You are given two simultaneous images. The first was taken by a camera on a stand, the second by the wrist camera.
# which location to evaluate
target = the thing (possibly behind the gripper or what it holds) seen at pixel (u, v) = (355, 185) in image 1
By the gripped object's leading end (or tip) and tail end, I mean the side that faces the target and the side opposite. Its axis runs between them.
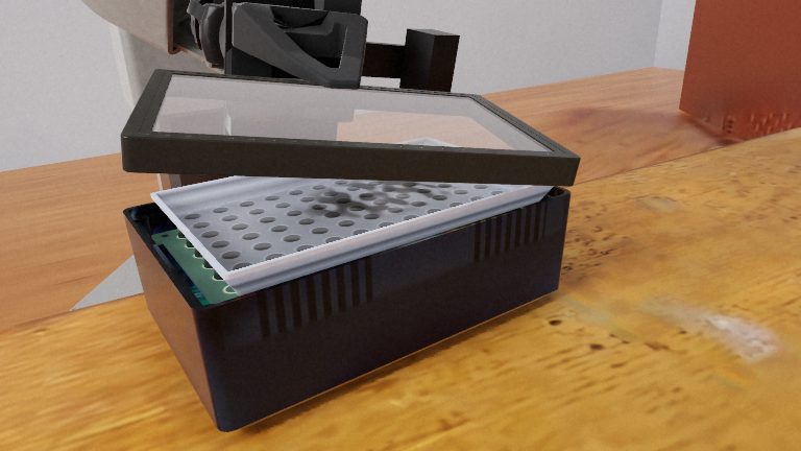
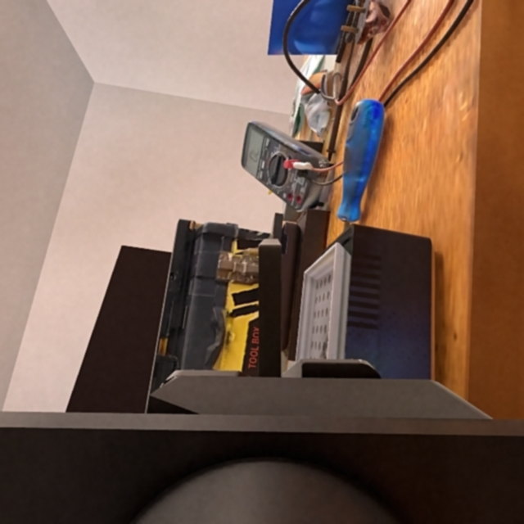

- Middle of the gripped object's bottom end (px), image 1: x=347, y=136
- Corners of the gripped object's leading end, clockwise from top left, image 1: x=155, y=93, x=475, y=115, x=576, y=187, x=120, y=172
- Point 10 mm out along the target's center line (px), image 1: x=354, y=159
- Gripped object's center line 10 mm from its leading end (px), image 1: x=350, y=109
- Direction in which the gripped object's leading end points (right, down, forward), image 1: [-0.13, 0.90, 0.40]
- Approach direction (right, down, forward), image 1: [0.03, 0.92, 0.39]
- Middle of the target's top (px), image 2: x=307, y=362
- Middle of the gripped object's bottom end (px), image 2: x=279, y=359
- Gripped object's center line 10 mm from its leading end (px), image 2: x=261, y=358
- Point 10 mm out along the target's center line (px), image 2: x=291, y=360
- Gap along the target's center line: 18.0 mm
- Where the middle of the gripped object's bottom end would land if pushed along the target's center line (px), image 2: x=309, y=363
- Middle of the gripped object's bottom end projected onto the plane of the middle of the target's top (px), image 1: x=350, y=183
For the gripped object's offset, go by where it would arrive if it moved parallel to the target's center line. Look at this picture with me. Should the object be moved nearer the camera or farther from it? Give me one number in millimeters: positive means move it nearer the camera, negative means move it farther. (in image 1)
+3.0 mm
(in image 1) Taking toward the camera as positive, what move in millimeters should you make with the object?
3.0 mm
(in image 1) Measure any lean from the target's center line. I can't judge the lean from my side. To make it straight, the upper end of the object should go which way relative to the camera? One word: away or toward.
away
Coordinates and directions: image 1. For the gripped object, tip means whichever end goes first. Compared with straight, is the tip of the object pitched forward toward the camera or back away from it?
The tip is pitched back away from the camera.
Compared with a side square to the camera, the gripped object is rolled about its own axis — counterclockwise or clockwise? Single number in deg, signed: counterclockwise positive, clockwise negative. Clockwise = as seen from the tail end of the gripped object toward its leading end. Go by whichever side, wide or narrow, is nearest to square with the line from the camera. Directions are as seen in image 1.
+12
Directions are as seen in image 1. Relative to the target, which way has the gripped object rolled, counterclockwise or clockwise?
Clockwise
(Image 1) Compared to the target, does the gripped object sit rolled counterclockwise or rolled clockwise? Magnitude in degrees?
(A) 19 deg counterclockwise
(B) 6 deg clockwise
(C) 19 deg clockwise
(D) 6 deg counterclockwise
C
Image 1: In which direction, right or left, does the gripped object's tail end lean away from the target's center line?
Right
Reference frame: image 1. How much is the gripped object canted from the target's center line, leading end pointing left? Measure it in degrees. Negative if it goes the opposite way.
+9
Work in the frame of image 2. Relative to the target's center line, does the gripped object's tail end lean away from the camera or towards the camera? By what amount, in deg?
Away, 7 deg
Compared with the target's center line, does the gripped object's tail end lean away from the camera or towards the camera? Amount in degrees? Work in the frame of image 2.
Away, 7 deg
